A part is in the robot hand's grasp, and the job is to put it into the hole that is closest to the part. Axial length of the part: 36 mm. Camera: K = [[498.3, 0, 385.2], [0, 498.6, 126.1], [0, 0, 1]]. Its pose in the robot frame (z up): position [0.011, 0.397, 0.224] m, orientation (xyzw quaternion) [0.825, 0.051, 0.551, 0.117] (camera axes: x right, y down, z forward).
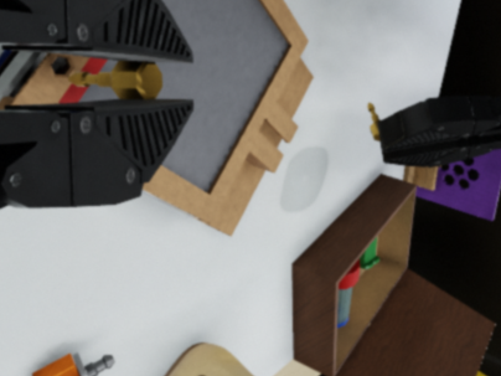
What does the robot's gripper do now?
Tilt the part's rear end 14° down in the image and 10° closer to the camera, pivoting on its leading end. Move the part 0.004 m up in the image and 0.001 m farther from the camera. Then push it straight in.
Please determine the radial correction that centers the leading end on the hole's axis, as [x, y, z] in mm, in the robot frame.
[1.6, 3.6, 0.0]
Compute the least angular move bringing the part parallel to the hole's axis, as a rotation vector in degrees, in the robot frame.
[12, -13, 0]
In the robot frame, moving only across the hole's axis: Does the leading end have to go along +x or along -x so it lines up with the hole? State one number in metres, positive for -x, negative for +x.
-0.002
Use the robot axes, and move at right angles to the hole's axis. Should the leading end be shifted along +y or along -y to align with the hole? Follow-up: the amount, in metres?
0.004 m +y
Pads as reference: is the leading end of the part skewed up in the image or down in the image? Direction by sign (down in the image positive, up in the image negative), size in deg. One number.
0
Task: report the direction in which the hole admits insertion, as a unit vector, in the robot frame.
[0.00, 0.00, -1.00]
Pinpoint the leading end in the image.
(69, 78)
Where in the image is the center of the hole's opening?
(62, 66)
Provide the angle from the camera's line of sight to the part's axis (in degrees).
48
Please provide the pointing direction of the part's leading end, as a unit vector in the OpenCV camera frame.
[-0.98, -0.03, 0.17]
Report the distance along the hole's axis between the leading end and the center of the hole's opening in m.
0.008 m
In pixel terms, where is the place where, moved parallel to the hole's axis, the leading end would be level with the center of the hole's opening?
(57, 74)
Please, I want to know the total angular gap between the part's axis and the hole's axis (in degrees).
17
